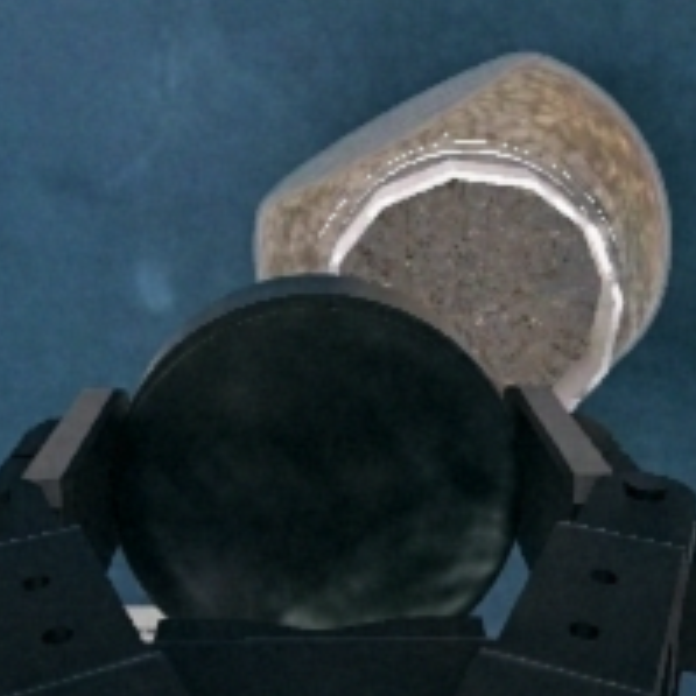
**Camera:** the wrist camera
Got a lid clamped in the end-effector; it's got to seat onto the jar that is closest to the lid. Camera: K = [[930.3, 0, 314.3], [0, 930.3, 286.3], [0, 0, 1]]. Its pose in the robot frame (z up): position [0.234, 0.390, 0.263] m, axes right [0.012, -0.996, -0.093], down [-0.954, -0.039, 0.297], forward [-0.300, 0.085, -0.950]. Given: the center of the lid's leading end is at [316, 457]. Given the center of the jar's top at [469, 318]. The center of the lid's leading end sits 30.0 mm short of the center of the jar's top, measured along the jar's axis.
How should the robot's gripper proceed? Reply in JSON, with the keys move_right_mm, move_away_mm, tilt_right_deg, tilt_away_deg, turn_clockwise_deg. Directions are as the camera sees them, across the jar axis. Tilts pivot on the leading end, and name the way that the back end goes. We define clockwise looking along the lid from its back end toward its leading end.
{"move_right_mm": 26.4, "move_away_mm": -14.7, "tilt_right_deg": -6, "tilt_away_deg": 4, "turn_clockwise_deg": 0}
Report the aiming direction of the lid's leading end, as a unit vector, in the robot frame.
[-0.07, 0.10, -0.99]
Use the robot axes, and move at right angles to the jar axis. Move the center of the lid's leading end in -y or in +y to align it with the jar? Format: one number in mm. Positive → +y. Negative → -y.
-26.1
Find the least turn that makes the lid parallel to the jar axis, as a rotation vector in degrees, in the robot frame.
[-6, -4, 0]
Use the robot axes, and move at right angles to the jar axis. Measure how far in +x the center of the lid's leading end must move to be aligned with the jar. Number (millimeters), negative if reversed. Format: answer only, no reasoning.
15.2
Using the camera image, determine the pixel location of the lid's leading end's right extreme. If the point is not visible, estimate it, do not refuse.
[505, 456]
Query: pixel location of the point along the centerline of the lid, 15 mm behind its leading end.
[317, 498]
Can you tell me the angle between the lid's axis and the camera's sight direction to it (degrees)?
24 degrees
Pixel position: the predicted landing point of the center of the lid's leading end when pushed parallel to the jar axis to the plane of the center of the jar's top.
[330, 385]
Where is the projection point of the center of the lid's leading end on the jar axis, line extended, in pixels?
[481, 380]
